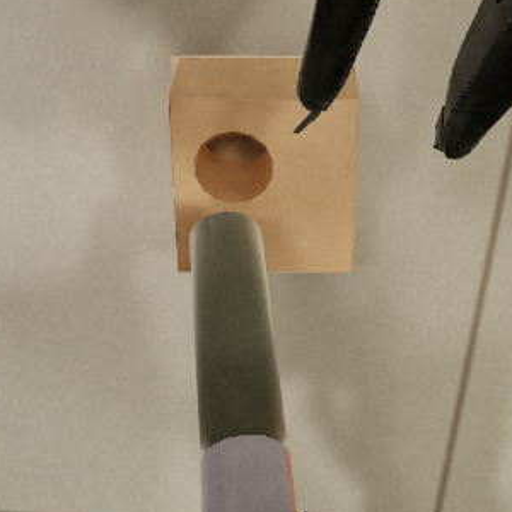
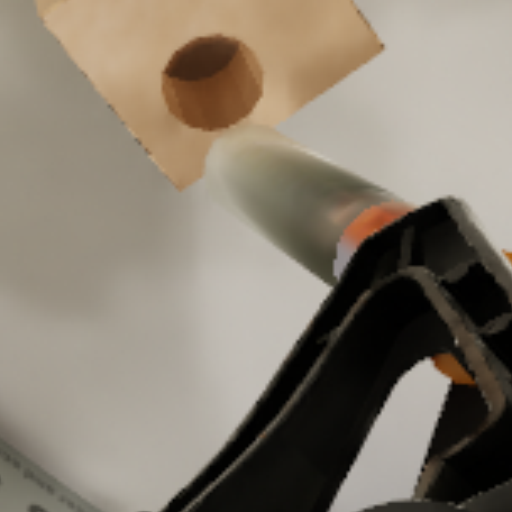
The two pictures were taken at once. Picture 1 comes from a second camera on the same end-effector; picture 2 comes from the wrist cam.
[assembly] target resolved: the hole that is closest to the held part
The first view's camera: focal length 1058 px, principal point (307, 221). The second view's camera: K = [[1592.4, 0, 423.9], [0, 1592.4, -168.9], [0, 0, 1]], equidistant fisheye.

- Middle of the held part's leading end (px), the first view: (225, 235)
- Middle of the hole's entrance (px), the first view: (233, 167)
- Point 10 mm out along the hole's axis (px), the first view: (231, 187)
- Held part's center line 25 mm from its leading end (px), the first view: (233, 328)
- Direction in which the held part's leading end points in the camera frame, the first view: [-0.12, -0.67, 0.73]
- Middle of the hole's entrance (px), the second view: (212, 83)
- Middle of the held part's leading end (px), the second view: (246, 167)
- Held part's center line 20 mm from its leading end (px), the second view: (292, 197)
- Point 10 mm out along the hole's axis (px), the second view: (223, 106)
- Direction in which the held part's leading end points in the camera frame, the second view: [-0.43, -0.02, 0.90]
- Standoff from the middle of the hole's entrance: 32 mm
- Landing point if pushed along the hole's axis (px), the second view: (211, 85)
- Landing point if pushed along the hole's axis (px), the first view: (232, 166)

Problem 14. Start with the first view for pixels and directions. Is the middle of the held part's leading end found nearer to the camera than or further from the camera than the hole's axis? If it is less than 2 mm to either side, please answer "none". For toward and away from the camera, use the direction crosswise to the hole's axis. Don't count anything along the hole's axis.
none

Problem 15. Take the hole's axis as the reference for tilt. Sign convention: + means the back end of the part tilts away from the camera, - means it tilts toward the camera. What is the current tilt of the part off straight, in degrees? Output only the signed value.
+14

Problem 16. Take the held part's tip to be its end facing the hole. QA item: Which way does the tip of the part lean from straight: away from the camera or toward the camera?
The tip leans 14° toward the camera.

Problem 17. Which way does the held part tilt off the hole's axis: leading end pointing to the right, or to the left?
Left

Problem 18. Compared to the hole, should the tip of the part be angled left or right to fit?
Right.

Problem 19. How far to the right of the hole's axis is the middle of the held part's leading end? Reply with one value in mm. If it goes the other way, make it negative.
0

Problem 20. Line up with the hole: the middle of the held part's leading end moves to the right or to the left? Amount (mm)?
0 mm

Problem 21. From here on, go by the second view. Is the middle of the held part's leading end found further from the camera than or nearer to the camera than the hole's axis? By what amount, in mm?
0 mm

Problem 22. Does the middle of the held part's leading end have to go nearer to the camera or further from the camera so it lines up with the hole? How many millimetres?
0 mm
